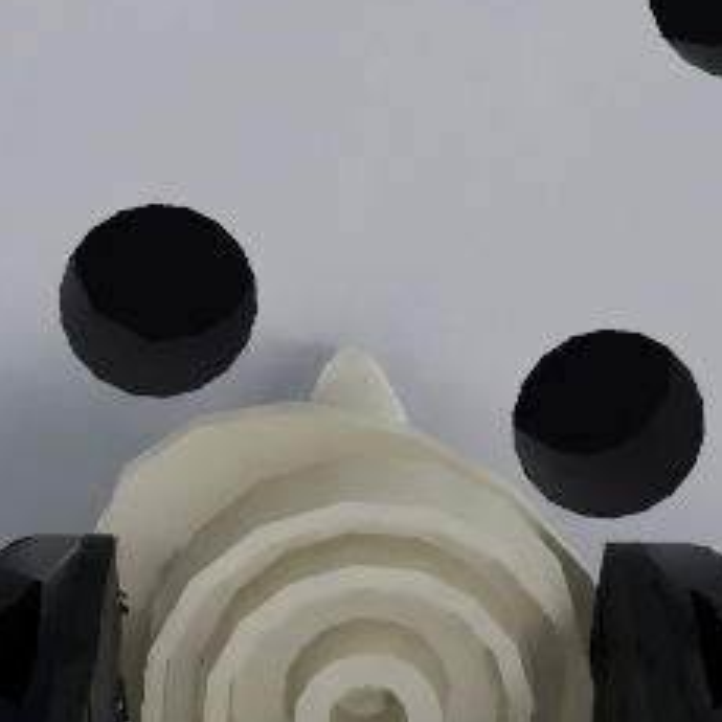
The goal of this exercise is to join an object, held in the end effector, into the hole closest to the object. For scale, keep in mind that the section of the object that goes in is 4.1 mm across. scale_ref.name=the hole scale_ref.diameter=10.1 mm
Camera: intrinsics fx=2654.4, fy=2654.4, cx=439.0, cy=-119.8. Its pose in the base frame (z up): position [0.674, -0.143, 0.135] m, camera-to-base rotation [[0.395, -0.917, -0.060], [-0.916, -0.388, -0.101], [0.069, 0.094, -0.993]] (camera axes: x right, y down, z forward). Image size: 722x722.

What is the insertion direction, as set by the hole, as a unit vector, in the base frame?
[0.00, 0.00, -1.00]

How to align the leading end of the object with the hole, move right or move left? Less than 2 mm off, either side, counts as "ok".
Left

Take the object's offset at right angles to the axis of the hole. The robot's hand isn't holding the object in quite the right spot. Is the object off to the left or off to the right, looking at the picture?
It's off to the right.

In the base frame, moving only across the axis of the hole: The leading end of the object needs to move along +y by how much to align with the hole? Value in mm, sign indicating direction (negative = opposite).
10

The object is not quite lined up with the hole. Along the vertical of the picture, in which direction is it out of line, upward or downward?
Downward

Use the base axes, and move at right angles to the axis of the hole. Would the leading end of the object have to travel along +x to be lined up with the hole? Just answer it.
No

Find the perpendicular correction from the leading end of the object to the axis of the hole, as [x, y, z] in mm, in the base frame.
[-2.1, 9.8, 0.0]

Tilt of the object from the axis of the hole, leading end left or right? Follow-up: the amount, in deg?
Right, 1°

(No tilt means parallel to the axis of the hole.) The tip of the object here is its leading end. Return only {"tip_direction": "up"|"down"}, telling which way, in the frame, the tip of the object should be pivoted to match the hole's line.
{"tip_direction": "down"}

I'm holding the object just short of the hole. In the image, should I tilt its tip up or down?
Down

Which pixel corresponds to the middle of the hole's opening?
(158, 300)

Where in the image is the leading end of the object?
(349, 346)

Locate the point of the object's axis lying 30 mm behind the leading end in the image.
(362, 615)

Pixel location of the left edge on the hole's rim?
(58, 302)

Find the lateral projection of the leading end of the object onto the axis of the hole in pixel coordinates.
(157, 312)

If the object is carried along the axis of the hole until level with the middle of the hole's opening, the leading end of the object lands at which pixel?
(348, 334)
